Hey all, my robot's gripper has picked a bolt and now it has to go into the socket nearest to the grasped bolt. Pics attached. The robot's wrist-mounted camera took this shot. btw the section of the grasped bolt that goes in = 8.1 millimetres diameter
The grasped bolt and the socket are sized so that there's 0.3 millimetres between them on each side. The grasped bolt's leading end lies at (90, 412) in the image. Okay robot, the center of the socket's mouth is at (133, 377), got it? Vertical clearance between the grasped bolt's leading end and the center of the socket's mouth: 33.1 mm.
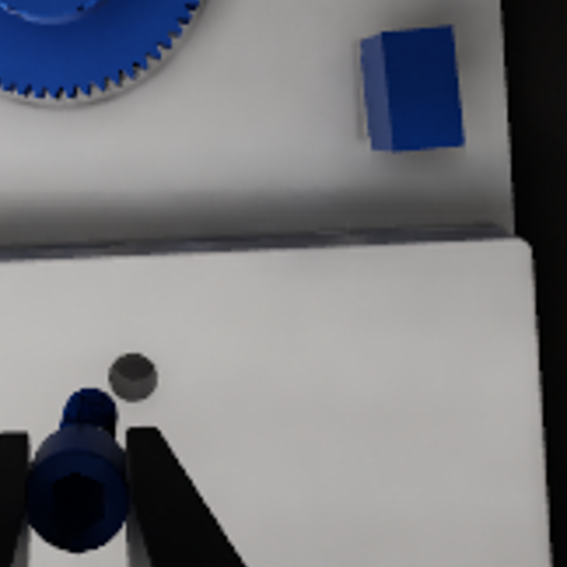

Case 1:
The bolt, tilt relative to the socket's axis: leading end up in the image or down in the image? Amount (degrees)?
Up, 4°
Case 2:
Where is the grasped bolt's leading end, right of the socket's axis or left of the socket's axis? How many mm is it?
Left, 5.7 mm
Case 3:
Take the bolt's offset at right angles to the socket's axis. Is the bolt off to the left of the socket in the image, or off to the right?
It's off to the left.
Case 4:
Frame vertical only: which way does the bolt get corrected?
Toward the bottom
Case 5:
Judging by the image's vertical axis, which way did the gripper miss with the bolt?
Up
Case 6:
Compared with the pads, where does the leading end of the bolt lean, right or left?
Right
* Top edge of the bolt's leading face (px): (90, 385)
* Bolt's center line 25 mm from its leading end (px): (77, 490)
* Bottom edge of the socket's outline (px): (133, 401)
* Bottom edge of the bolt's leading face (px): (90, 440)
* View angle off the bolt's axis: 21°
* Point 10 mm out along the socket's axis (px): (132, 392)
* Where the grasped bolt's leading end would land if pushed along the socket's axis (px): (103, 356)
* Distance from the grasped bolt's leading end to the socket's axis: 6.8 mm
